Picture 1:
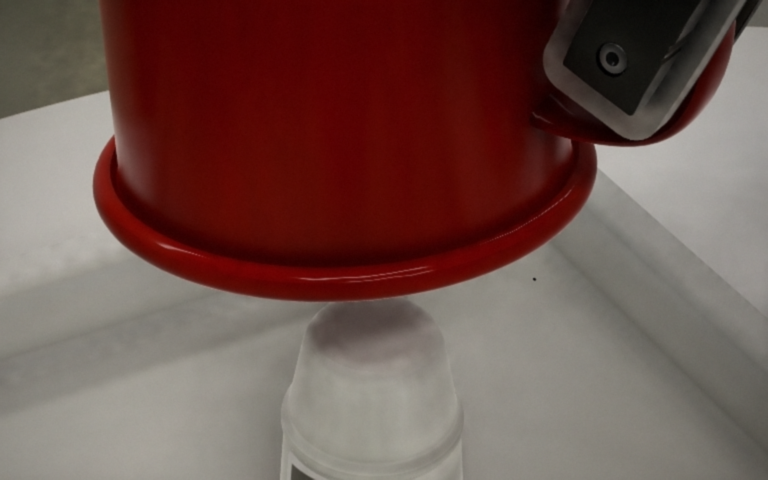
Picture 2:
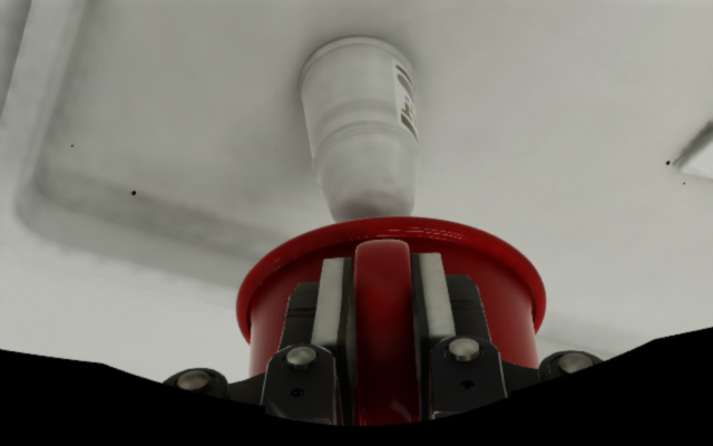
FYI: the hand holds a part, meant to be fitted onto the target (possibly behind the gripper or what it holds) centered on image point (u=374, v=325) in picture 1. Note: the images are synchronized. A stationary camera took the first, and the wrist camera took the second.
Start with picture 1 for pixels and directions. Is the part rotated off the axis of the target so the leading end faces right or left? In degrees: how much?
4° right
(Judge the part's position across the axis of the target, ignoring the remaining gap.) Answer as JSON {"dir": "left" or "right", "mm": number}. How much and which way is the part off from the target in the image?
{"dir": "left", "mm": 6.1}
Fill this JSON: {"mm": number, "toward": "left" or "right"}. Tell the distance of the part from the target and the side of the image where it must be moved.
{"mm": 6.1, "toward": "right"}
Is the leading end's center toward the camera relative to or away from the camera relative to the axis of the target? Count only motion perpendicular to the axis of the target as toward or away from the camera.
away
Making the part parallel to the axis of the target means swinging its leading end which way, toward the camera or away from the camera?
away
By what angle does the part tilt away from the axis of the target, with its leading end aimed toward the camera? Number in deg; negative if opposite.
+6
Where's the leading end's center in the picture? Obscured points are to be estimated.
[346, 175]
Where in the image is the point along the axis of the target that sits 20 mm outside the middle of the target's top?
[377, 244]
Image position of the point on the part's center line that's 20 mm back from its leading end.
[341, 75]
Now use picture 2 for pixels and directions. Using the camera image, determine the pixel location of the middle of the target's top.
[373, 213]
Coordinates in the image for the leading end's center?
[389, 307]
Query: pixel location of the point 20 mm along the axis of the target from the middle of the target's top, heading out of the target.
[378, 258]
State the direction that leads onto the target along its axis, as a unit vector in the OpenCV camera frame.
[-0.07, -0.70, 0.71]
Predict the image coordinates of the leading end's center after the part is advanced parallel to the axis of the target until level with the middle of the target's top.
[379, 226]
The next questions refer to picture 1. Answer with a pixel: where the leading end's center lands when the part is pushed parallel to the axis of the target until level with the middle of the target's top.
[344, 320]
